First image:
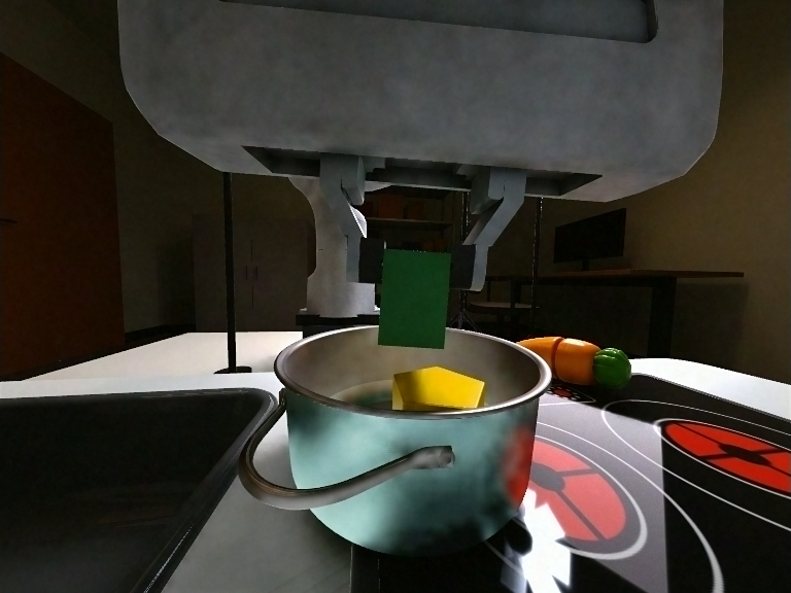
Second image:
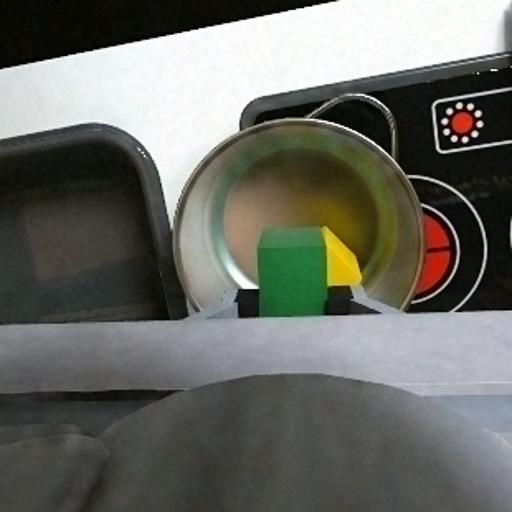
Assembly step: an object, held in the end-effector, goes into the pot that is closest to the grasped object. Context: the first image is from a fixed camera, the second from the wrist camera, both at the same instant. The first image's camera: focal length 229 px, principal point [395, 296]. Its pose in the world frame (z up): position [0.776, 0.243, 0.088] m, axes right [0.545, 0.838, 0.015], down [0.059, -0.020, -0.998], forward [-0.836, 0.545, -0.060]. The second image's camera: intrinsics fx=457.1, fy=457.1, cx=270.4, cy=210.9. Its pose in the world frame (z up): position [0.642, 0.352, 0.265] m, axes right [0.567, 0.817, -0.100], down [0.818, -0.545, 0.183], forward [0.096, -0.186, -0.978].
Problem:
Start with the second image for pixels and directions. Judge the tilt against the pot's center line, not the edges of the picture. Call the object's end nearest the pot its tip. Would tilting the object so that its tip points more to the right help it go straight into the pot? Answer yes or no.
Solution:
yes
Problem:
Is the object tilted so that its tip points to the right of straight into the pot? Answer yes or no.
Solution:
no
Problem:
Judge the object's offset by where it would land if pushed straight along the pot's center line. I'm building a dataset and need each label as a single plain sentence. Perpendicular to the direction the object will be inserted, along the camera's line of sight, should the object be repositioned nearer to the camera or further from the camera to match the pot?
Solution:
It should be repositioned nearer to the camera.
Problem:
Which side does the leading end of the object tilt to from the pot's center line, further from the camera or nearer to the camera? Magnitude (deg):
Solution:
further, 2.1°
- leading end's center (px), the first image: [407, 337]
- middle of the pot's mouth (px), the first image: [408, 346]
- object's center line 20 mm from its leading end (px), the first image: [410, 295]
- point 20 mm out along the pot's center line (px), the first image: [409, 307]
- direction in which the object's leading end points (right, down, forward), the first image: [-0.07, 1.00, 0.03]
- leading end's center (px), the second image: [293, 267]
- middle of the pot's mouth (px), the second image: [296, 248]
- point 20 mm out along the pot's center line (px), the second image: [293, 260]
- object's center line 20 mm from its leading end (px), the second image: [293, 280]
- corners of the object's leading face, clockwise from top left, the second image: [263, 228], [320, 226], [322, 304], [267, 306]
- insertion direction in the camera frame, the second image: [0.10, -0.18, 0.98]
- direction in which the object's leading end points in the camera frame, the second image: [0.05, -0.16, 0.99]
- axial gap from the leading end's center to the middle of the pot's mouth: 6.6 mm
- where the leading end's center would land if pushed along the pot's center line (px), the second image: [294, 263]
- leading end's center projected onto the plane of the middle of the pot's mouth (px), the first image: [407, 350]
